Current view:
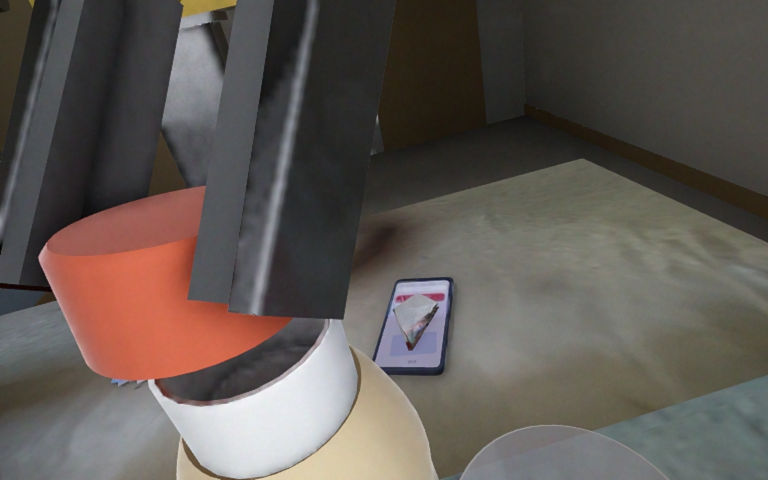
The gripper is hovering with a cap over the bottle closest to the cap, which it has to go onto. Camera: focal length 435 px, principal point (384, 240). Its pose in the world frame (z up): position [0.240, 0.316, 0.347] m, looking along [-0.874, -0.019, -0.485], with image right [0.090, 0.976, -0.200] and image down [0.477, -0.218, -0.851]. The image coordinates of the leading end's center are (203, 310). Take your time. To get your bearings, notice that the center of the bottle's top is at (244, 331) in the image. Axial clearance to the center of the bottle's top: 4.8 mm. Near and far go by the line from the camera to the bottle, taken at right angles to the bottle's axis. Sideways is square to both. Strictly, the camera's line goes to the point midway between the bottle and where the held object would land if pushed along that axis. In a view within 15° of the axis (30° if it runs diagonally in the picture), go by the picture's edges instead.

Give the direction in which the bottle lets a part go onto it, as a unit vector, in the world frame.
[0.00, 0.00, -1.00]
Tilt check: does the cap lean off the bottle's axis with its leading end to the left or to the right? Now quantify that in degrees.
left, 8 degrees
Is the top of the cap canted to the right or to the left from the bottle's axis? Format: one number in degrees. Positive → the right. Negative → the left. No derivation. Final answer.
8
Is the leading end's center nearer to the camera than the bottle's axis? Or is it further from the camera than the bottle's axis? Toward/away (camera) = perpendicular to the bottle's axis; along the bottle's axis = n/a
further
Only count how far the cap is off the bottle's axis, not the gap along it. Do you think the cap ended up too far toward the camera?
No
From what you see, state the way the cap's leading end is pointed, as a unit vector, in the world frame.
[0.13, -0.09, -0.99]
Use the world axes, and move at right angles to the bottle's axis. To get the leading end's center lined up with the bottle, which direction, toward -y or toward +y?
+y
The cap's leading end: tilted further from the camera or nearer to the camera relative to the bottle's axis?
nearer
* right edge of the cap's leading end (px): (301, 276)
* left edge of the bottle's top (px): (147, 382)
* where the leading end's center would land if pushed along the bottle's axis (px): (213, 328)
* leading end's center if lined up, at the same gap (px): (235, 312)
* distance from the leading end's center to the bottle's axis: 7.7 mm
